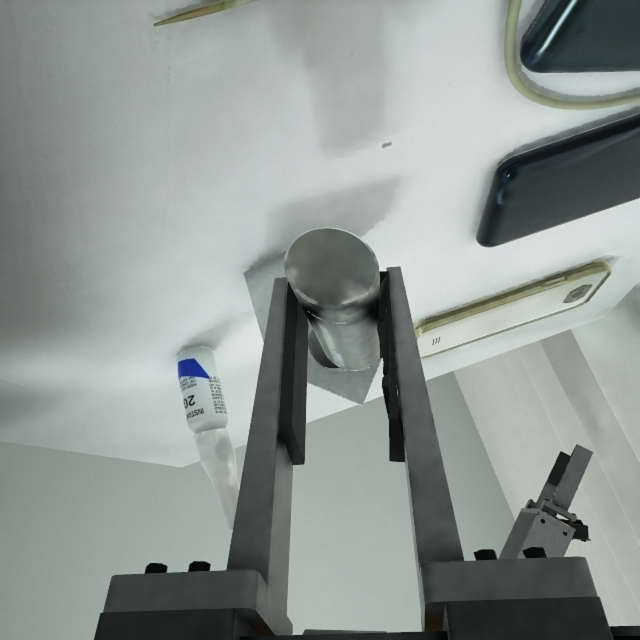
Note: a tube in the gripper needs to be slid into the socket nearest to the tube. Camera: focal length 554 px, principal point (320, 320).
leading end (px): (351, 345)
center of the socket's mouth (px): (337, 344)
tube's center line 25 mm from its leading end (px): (348, 326)
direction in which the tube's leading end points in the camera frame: [0.10, 0.30, 0.95]
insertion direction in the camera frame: [-0.14, 0.01, 0.99]
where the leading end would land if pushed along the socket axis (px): (340, 343)
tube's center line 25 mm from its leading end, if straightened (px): (366, 348)
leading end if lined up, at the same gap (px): (347, 347)

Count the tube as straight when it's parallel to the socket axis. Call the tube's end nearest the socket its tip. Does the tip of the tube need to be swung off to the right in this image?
No.

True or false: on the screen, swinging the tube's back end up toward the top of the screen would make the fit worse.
True

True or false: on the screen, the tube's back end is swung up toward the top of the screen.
True

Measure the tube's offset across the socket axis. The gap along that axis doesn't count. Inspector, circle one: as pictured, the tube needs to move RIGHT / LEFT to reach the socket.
Left

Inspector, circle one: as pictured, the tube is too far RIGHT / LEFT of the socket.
Right
